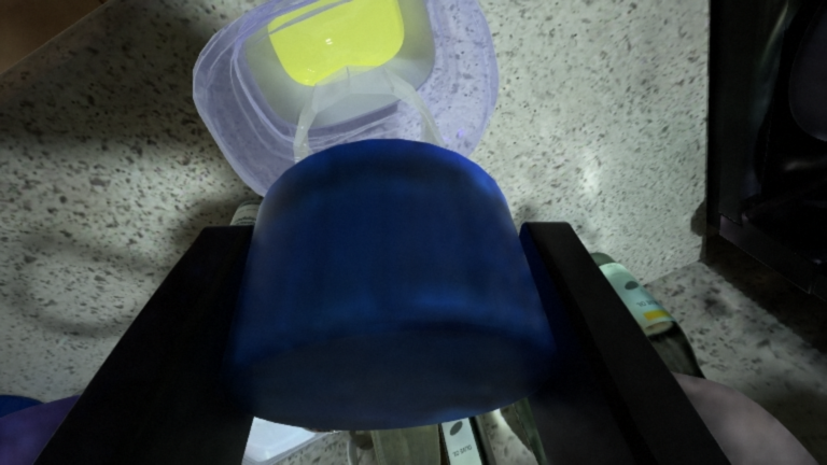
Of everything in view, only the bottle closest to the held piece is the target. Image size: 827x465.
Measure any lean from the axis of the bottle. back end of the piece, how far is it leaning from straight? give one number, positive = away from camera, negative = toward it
+15.4°
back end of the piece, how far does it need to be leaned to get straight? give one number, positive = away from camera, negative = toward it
-15.4°
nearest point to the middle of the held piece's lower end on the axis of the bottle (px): (386, 235)
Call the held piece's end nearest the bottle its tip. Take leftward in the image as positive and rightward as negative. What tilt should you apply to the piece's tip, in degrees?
6.8°
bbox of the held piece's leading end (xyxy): [258, 133, 506, 294]
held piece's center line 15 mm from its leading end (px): (390, 313)
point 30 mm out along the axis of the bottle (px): (387, 237)
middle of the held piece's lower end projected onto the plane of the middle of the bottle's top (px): (372, 163)
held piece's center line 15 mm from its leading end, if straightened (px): (399, 295)
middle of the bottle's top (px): (372, 164)
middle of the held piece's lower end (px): (386, 234)
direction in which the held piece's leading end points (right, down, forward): [-0.08, -0.78, 0.62]
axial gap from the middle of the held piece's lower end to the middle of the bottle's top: 30 mm
